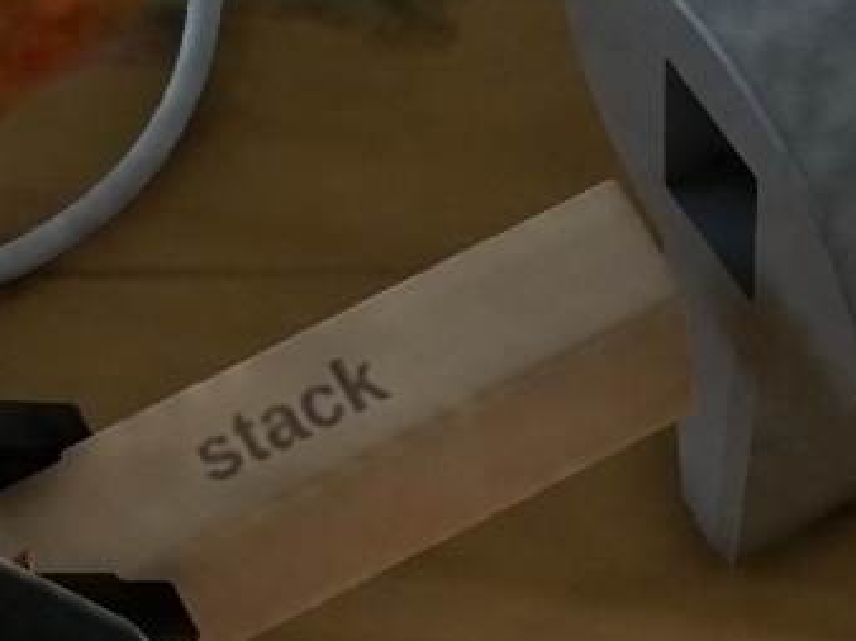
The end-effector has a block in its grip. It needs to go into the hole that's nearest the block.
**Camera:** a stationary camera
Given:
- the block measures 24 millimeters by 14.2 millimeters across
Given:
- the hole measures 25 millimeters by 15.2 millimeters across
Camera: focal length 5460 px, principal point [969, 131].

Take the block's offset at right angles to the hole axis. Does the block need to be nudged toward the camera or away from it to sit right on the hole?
Toward it

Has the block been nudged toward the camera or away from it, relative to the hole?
Away from it

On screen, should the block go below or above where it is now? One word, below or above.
above

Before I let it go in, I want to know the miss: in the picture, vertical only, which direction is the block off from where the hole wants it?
Down

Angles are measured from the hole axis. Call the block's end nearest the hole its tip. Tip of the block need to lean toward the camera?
No

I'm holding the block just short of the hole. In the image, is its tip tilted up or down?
Down

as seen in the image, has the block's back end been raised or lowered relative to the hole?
it's been raised.
